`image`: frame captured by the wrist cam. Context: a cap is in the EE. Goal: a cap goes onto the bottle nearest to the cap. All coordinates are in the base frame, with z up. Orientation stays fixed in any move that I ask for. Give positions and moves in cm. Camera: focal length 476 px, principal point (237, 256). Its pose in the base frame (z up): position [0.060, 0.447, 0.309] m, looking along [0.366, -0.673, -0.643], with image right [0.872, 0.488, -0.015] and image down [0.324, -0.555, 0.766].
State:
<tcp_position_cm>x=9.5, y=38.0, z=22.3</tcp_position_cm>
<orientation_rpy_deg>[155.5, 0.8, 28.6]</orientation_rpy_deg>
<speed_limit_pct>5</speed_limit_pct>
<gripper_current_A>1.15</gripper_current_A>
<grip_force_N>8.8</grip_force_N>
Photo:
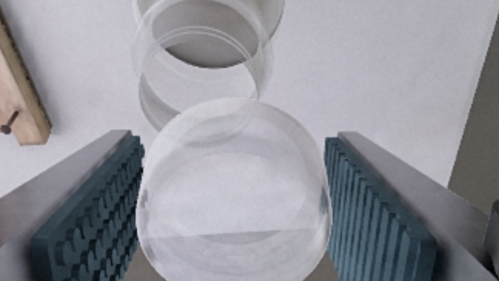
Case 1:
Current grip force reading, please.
8.8 N
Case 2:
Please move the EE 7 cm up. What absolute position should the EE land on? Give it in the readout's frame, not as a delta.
x=9.5, y=38.0, z=29.3
